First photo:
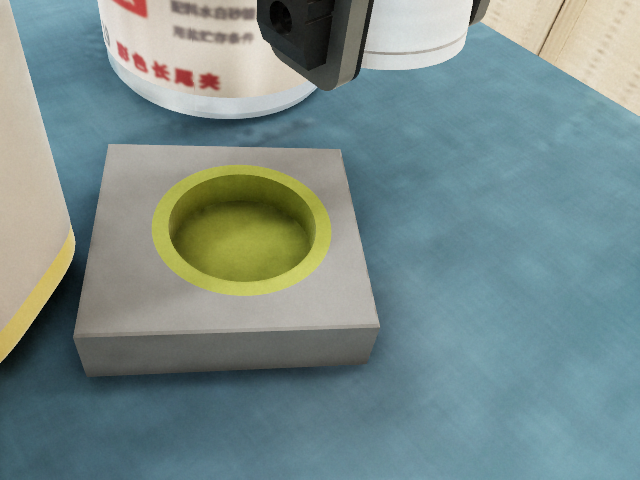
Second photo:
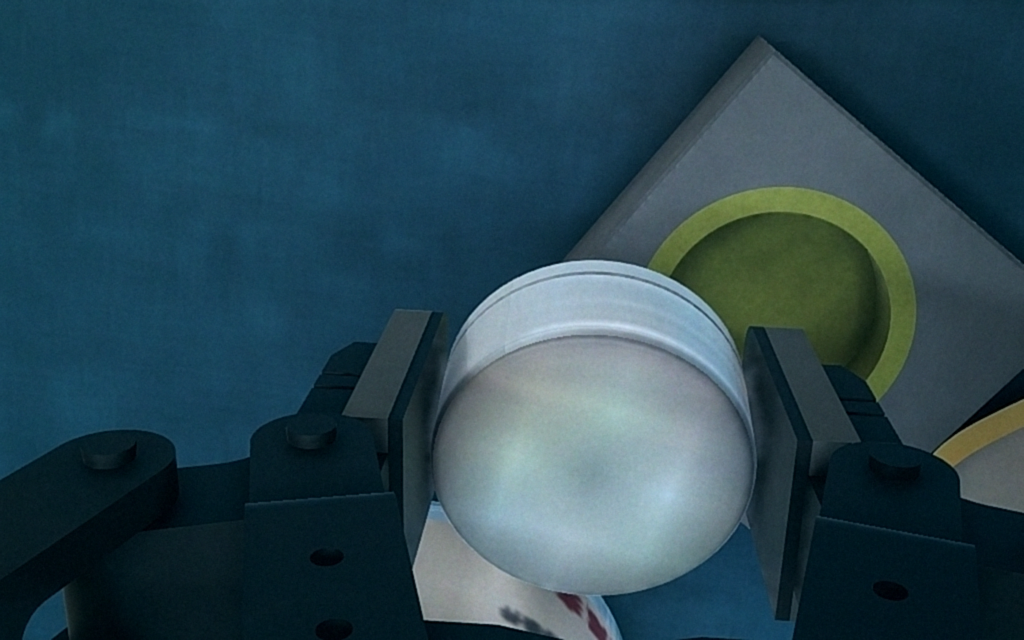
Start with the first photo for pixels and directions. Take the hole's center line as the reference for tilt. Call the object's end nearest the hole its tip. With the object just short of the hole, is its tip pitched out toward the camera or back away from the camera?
Out toward the camera

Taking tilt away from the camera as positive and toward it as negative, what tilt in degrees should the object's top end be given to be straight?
-5.2°

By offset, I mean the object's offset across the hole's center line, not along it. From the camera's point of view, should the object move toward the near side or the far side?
Toward the near side.

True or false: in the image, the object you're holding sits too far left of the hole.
False

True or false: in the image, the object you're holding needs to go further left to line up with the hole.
True

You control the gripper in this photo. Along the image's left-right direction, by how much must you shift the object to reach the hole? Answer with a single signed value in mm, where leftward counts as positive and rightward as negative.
+28 mm

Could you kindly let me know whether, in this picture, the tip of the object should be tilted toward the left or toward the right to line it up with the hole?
The tip should be tilted toward the left.

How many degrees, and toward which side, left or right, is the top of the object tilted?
5.8 degrees, left

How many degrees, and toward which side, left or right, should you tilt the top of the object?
5.8 degrees, right
